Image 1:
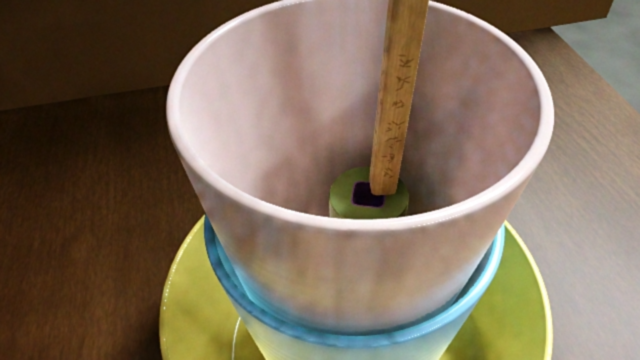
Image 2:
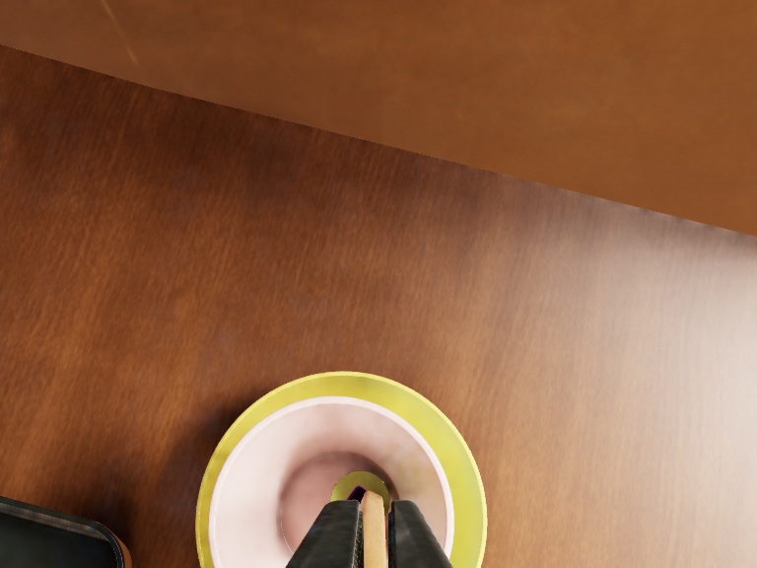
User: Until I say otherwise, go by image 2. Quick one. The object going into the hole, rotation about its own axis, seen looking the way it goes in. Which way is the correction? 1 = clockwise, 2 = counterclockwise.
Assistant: 1
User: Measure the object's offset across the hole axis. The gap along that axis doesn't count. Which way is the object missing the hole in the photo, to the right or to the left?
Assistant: It's missing it to the right.
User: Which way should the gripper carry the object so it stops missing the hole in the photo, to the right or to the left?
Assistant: It should carry it to the left.
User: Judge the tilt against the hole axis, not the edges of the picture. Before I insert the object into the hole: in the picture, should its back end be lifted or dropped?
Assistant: Lifted
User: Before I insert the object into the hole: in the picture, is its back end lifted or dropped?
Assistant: Dropped
